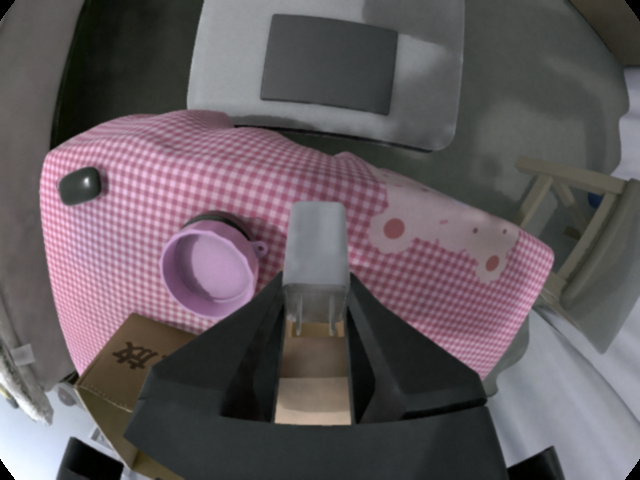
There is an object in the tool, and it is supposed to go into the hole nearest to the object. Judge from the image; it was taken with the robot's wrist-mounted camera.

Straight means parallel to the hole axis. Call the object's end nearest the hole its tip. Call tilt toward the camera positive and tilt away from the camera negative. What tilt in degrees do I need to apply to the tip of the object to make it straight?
+30°
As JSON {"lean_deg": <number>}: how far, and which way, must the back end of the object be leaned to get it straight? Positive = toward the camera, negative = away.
{"lean_deg": -30}
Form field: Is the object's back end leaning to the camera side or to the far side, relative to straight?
The back end leans 30° to the camera side.
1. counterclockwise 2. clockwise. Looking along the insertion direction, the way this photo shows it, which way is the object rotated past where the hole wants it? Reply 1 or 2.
2
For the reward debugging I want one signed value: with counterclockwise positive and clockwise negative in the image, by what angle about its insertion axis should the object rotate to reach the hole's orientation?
2°
